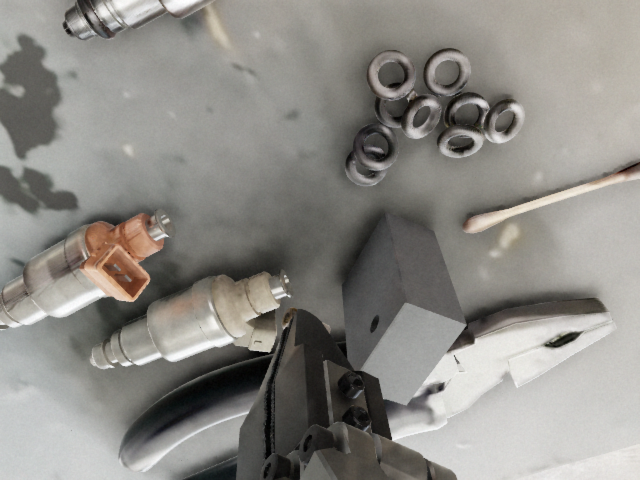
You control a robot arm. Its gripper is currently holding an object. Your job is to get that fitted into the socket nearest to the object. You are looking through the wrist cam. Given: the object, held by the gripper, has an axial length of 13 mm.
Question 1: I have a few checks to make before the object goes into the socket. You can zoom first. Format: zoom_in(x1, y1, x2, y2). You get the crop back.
zoom_in(250, 270, 390, 410)
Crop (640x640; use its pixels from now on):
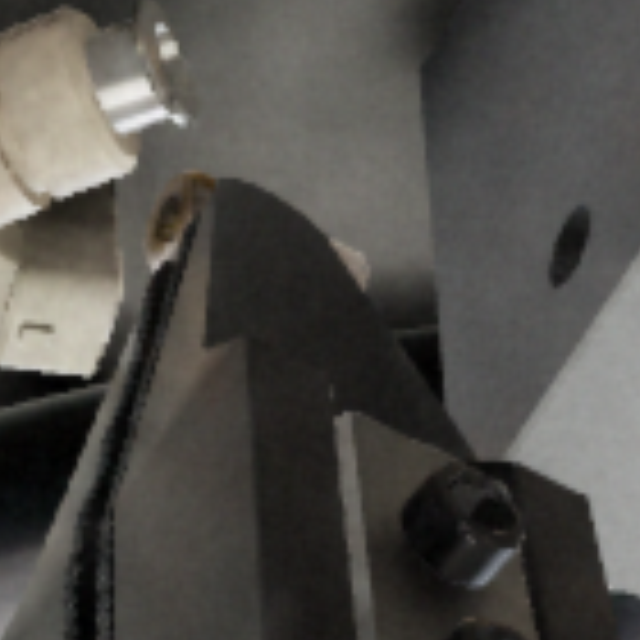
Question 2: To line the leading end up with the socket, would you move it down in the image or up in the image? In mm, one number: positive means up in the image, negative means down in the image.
7
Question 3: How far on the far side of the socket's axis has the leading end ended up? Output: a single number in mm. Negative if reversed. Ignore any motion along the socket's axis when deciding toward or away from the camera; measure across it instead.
-6
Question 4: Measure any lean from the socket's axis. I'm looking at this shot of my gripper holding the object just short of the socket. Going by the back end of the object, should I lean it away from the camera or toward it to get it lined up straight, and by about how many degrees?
Away from the camera, 10°
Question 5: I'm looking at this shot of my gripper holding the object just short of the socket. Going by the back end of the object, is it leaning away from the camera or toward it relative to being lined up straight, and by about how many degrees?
Toward the camera, 10°
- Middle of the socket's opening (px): (570, 245)
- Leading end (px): (356, 285)
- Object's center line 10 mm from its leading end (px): (217, 236)
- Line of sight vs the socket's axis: 69 deg
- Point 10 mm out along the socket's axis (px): (432, 196)
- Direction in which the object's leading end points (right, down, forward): [0.84, 0.36, 0.40]
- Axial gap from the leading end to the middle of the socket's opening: 15 mm
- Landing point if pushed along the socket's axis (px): (569, 359)
